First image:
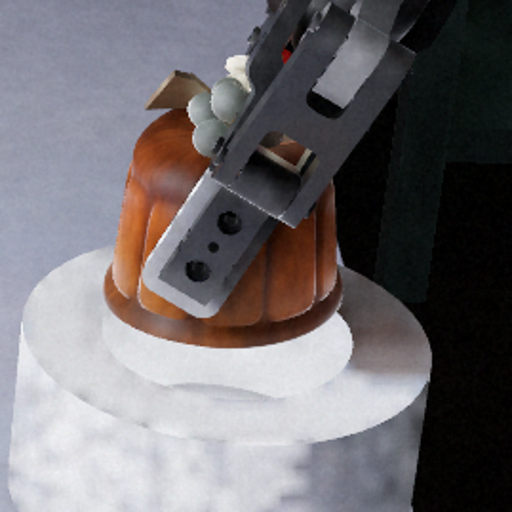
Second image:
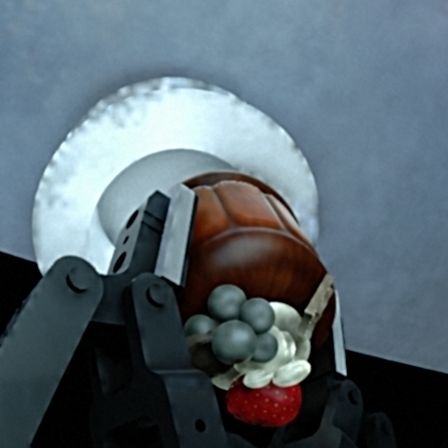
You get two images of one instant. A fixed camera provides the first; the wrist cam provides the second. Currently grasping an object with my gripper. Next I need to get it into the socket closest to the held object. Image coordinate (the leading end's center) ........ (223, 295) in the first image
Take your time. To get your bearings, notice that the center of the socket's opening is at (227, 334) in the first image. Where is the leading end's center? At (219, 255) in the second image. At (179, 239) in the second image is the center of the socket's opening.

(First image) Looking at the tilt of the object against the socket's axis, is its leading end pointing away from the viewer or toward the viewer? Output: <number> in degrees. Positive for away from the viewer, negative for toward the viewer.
-1
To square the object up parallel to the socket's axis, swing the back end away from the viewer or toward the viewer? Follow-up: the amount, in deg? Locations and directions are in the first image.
1° toward
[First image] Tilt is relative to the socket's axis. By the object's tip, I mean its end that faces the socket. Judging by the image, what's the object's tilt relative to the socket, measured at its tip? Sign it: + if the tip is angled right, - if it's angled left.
4°
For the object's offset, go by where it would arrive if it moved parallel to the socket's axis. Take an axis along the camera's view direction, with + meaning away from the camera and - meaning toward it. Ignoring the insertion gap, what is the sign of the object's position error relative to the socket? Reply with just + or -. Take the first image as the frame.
+
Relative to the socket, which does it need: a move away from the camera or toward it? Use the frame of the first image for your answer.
toward
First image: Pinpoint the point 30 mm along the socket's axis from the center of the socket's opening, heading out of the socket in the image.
(239, 234)
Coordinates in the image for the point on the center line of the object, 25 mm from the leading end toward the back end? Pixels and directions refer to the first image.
(226, 210)
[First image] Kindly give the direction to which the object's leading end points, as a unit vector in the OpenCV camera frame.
[-0.04, 0.89, 0.46]
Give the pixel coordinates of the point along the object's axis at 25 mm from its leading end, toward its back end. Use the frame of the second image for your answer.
(236, 287)
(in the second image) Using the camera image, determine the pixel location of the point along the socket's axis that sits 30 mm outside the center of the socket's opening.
(188, 280)
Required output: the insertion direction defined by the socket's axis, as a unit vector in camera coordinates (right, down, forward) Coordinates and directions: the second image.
[-0.17, -0.45, 0.88]
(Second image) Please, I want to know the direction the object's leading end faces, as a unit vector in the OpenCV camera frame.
[-0.22, -0.41, 0.89]
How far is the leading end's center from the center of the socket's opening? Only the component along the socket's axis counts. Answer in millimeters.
2.9 mm
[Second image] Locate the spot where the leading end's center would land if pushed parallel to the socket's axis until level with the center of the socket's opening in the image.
(217, 252)
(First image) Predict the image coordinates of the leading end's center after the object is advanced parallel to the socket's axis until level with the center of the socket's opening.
(221, 304)
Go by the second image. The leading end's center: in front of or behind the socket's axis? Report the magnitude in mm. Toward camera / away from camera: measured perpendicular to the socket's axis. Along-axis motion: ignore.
9.6 mm behind
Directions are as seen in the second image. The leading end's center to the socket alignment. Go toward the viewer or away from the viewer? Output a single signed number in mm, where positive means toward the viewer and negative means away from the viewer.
+9.6
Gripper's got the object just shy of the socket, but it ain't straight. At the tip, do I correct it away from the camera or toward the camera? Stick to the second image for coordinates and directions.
Toward
